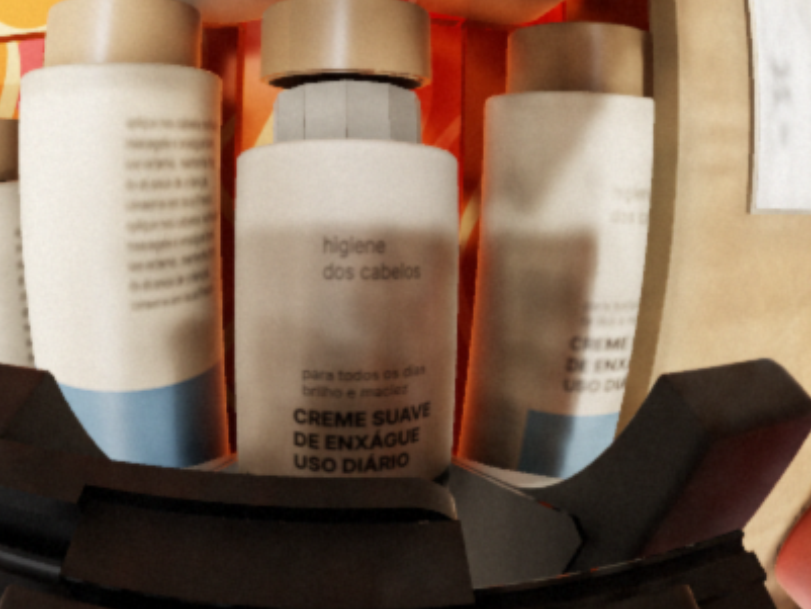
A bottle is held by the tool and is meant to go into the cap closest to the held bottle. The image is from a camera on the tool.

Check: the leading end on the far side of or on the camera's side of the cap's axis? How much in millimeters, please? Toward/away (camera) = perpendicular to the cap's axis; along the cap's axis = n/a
Hard to tell from this view: somewhere between 11.0 mm to the camera's side and 7.0 mm to the far side. A closer look or another angle would help.

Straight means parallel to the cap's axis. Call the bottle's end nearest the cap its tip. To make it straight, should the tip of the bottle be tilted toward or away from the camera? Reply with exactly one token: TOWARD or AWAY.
TOWARD

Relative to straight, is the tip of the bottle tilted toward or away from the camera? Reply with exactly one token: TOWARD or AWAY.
AWAY

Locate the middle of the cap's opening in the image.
(345, 84)

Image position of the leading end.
(347, 101)

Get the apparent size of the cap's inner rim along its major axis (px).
153 px

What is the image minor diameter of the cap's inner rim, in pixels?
19 px

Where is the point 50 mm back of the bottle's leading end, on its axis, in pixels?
(345, 289)

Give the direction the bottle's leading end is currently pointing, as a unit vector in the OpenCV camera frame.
[0.01, -1.00, 0.07]

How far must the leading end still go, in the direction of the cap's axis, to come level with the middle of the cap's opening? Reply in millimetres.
4.5 mm

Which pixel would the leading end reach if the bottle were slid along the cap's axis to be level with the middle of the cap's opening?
(347, 85)
